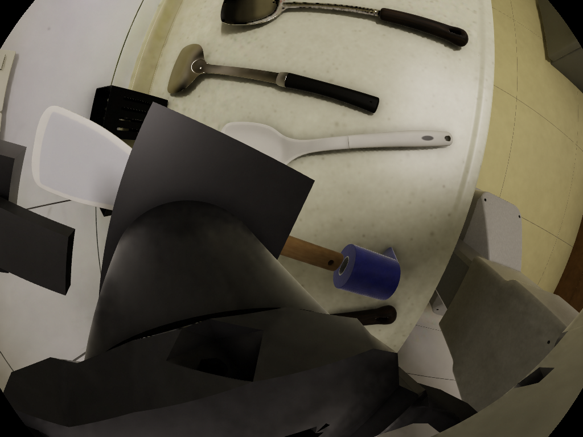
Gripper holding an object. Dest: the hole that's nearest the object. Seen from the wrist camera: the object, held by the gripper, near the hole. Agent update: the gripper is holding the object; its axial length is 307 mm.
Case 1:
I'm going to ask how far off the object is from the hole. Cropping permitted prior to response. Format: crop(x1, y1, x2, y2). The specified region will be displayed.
crop(290, 220, 400, 330)
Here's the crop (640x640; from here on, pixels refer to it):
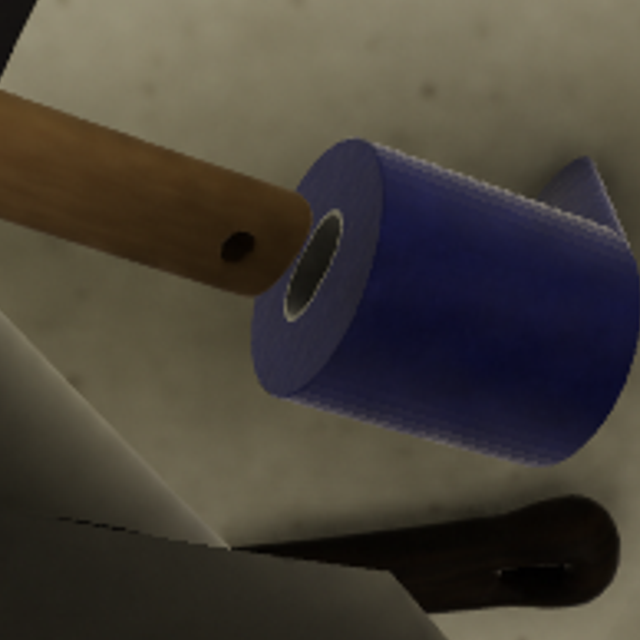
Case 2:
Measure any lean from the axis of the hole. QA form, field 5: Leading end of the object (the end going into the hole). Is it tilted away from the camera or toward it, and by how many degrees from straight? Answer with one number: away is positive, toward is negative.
19°
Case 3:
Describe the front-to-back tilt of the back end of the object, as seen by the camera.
Leaning toward the camera
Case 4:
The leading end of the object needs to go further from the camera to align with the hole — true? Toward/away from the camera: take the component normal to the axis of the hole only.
yes
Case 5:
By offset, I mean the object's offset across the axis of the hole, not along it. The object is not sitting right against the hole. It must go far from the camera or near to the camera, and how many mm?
Far from the camera, by 18.6 mm.
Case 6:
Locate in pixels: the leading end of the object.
(288, 250)
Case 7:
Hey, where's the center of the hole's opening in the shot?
(312, 265)
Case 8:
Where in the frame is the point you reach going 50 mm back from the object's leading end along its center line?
(55, 174)
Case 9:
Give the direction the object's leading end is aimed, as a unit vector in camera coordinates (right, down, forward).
[0.83, 0.34, 0.44]
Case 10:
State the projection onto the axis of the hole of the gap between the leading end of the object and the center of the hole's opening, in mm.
13.2 mm
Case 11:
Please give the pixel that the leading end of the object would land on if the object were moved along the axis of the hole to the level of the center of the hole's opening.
(353, 272)
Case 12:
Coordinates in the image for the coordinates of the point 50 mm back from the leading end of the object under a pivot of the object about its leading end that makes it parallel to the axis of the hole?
(21, 160)
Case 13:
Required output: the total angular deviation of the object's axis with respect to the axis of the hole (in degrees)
19 degrees
